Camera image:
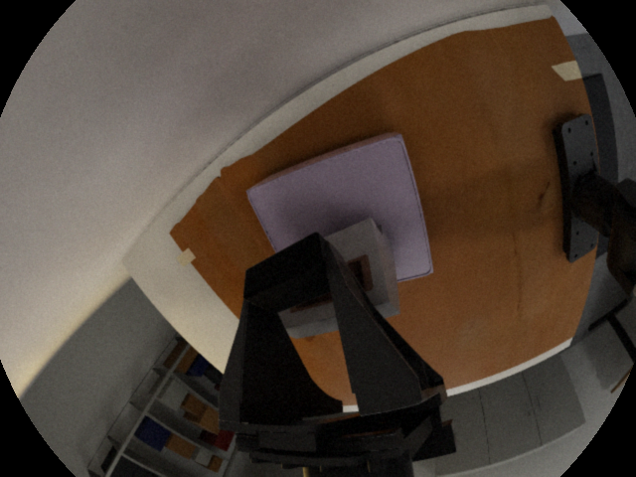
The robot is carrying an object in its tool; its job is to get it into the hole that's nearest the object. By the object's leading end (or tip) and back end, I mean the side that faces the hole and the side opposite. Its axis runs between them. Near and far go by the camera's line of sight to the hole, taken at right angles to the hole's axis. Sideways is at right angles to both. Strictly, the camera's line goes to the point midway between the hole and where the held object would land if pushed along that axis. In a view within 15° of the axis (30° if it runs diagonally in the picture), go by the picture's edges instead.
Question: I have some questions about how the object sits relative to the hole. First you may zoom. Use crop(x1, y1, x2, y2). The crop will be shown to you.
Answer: crop(210, 180, 400, 370)
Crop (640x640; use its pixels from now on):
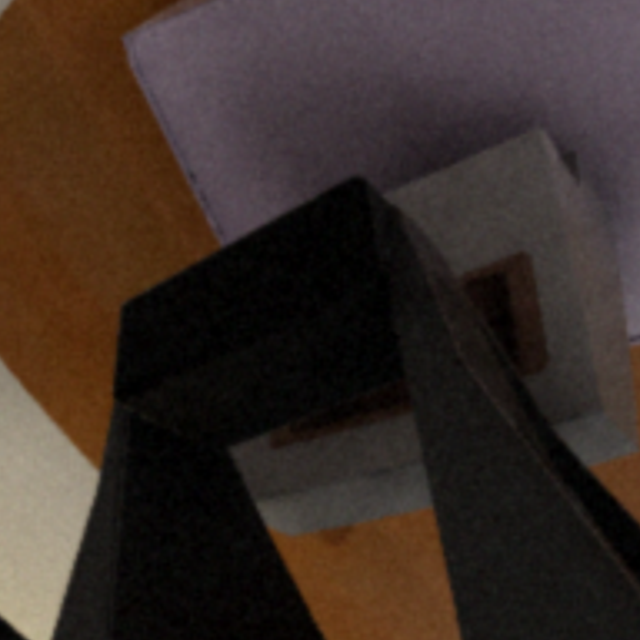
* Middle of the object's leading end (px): x=326, y=360
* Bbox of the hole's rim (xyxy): [289, 268, 520, 436]
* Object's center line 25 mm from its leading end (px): x=228, y=294
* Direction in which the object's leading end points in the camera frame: [0.55, 0.53, 0.65]
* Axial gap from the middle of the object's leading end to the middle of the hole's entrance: 25.9 mm
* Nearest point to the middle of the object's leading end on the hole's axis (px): x=320, y=298
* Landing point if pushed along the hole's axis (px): x=403, y=413

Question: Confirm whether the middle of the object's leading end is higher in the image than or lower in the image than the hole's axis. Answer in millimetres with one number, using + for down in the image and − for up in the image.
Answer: 8.1

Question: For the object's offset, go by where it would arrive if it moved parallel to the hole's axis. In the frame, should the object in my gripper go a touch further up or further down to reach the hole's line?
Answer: up

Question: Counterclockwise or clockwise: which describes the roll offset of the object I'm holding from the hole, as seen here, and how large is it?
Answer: Counterclockwise, 5°.

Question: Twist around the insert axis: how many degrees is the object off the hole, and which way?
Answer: 5°, counterclockwise

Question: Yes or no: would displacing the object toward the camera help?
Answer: No

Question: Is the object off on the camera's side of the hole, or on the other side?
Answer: the camera's side
